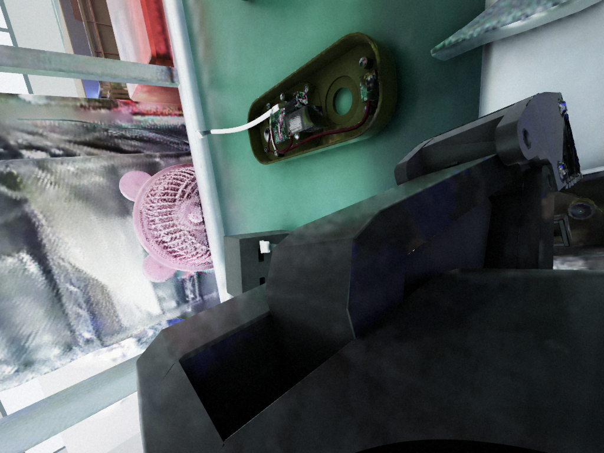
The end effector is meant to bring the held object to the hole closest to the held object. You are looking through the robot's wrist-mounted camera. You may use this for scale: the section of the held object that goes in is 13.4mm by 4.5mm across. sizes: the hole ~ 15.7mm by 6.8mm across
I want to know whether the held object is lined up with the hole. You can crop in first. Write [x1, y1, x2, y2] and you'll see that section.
[210, 190, 310, 290]
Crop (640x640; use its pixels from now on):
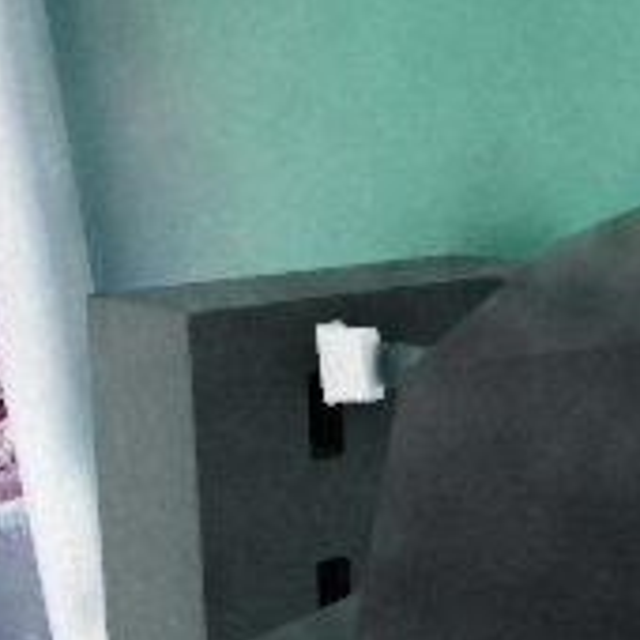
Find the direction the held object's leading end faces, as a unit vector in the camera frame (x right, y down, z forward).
[-0.62, 0.13, 0.78]
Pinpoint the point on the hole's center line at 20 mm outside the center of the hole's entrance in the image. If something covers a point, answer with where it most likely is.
(388, 430)
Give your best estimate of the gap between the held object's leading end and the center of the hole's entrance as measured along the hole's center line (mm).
7.3 mm
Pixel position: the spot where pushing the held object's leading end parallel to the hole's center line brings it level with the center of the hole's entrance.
(306, 358)
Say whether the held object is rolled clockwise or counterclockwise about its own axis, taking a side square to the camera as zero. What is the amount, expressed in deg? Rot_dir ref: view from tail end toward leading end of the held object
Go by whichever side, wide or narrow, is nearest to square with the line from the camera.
counterclockwise, 2°
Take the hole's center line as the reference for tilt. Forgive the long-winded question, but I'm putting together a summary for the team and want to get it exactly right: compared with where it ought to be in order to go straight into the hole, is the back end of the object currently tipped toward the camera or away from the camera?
Toward
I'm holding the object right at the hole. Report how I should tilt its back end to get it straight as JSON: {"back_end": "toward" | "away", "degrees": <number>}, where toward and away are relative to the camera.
{"back_end": "away", "degrees": 3}
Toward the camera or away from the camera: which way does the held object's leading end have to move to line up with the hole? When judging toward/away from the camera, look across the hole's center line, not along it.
away
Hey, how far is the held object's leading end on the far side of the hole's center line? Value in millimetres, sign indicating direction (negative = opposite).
-6.6
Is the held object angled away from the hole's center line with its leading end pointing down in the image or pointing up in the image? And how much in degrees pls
down, 10°
